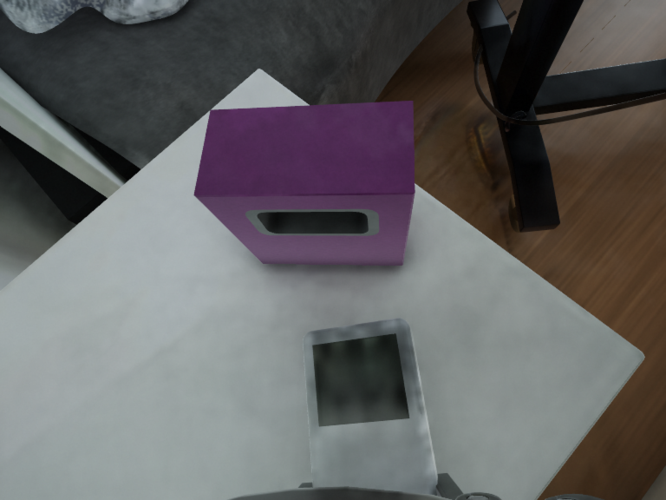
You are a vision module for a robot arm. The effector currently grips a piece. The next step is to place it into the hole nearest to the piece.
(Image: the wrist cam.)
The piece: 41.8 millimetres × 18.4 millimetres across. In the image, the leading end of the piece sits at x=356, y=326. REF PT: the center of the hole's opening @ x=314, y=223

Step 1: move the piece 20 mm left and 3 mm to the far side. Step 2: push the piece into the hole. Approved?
No. Swing the piece's back end 9° left and 2° to the far side, pivoting on its leading end. Turn it 8° clockwise, as seen from its back end. Then make that move, and push it straight in.
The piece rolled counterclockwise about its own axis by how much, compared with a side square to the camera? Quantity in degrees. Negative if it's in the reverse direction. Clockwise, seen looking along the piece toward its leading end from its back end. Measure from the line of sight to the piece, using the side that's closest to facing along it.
+11
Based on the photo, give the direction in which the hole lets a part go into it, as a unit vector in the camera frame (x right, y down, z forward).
[0.05, -0.94, 0.33]
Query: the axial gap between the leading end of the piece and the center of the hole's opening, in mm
44 mm
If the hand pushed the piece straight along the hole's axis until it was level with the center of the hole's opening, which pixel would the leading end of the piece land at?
x=359, y=223
